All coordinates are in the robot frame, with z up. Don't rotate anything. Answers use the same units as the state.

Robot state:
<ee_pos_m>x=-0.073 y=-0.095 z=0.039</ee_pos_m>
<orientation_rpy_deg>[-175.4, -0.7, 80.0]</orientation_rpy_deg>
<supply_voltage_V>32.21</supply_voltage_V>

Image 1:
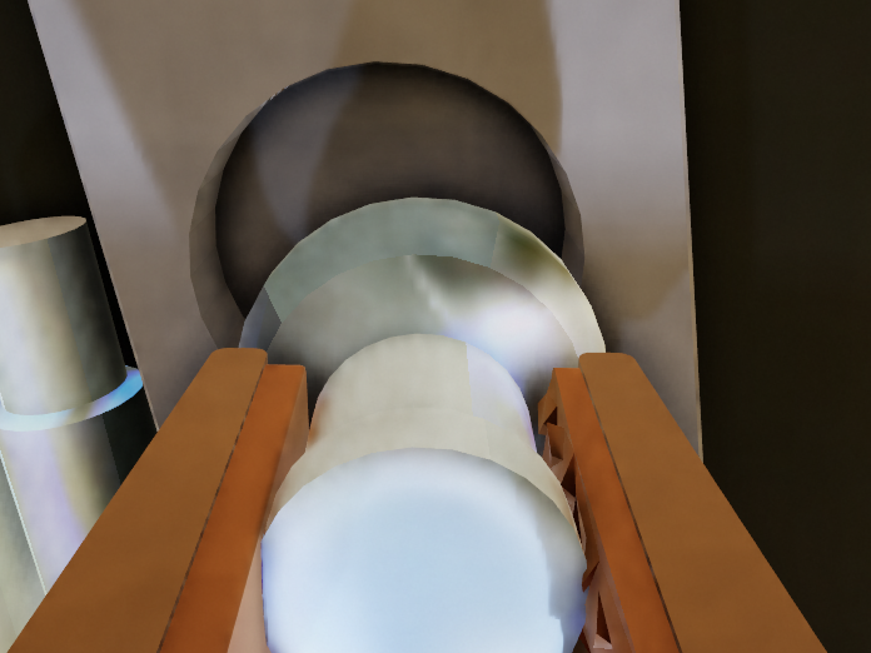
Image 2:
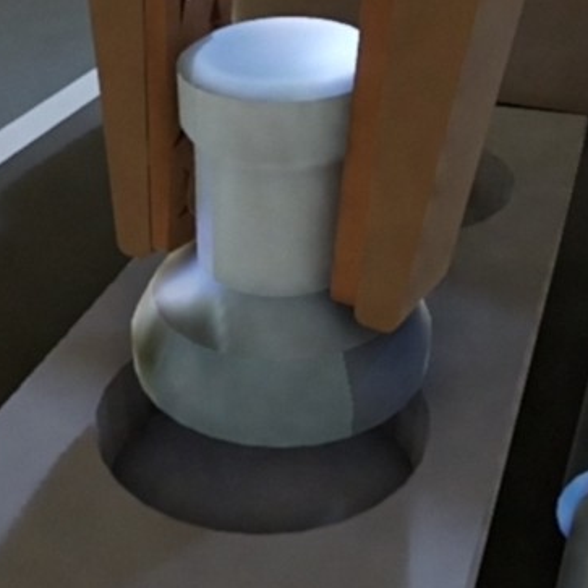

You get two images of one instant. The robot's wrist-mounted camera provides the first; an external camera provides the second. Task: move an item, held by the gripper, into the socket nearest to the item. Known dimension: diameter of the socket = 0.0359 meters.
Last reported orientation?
[-175.4, -0.7, 80.0]

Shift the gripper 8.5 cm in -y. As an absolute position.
x=-0.073 y=-0.180 z=0.039
